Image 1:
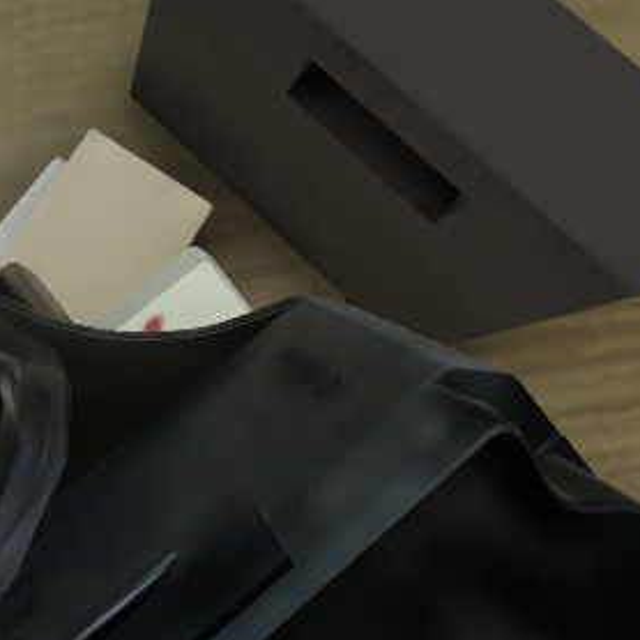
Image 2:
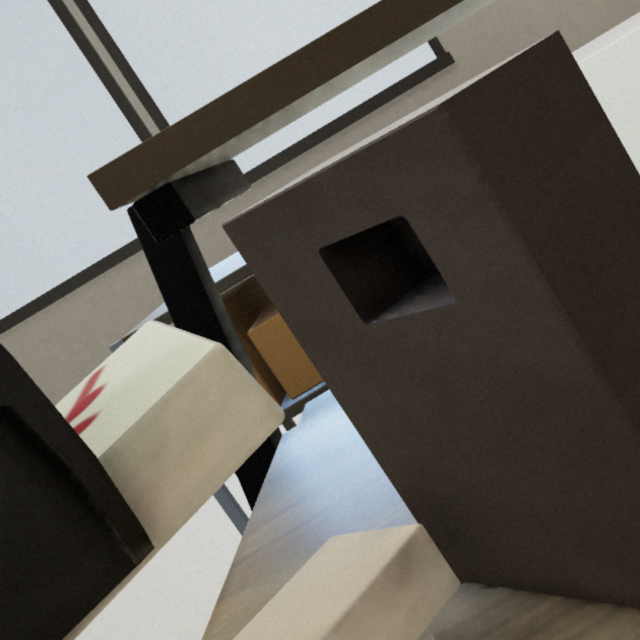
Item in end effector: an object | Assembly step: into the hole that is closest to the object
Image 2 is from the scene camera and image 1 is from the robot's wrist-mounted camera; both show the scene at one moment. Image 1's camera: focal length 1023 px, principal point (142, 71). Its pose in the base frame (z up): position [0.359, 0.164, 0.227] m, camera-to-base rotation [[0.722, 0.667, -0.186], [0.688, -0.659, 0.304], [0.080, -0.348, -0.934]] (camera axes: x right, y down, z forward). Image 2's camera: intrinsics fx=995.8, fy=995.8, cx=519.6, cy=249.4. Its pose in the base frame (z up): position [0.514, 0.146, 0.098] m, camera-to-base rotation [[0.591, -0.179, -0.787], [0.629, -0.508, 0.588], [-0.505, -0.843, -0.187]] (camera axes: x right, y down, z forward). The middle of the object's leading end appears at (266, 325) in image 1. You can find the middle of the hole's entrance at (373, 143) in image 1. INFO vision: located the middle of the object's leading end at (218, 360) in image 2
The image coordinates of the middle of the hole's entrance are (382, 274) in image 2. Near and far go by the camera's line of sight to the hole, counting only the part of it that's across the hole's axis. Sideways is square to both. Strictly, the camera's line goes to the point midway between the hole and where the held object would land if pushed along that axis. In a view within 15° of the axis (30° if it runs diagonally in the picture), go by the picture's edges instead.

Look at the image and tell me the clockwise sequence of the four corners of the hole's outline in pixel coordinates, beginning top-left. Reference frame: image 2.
(316, 249), (403, 214), (457, 302), (365, 325)
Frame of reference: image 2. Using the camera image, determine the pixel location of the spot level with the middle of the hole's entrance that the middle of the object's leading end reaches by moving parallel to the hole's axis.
(383, 243)
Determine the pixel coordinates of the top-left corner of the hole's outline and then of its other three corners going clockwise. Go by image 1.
(309, 57), (472, 201), (433, 225), (286, 93)
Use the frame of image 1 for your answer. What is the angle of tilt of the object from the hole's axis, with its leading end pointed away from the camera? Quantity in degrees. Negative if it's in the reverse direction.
-10.5
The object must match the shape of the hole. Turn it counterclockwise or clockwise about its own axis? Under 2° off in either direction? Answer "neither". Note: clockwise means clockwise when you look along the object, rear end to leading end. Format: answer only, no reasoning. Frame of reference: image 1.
Counterclockwise
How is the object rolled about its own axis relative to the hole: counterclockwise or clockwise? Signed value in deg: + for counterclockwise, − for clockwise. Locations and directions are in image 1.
-11.0
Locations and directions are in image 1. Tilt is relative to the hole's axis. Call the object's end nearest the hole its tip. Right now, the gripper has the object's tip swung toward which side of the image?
Right
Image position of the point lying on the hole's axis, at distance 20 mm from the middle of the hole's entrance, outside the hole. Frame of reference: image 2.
(294, 338)
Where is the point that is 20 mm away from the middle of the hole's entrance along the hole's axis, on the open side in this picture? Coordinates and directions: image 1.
(292, 232)
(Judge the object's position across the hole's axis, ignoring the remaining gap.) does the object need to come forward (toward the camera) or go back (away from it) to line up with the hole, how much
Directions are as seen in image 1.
back, 5 mm
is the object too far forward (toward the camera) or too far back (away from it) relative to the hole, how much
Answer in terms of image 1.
too far forward, 5 mm
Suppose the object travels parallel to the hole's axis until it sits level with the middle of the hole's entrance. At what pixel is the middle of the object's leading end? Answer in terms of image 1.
(412, 160)
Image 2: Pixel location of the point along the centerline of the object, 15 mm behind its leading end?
(141, 437)
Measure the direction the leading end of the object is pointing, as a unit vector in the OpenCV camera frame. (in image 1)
[0.77, -0.63, 0.10]
